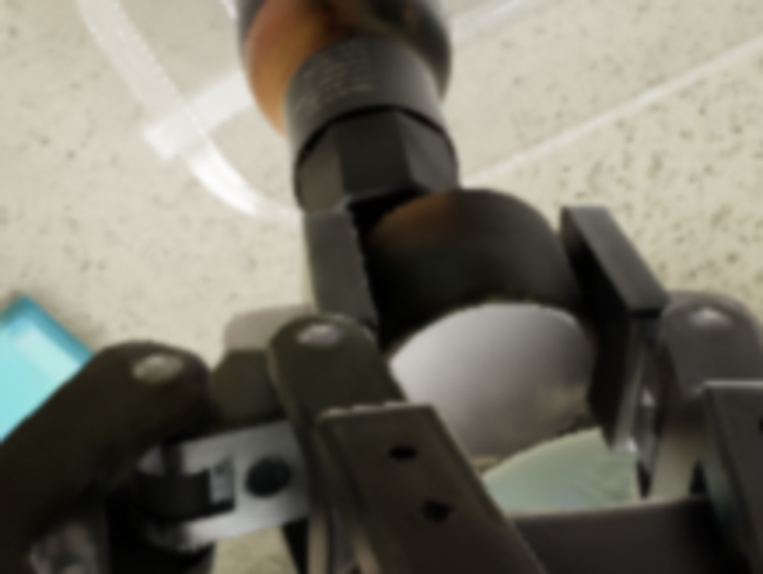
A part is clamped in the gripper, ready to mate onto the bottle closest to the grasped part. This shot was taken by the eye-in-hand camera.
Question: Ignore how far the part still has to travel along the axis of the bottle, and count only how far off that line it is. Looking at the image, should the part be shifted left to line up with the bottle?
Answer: Yes
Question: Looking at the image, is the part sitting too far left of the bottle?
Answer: No
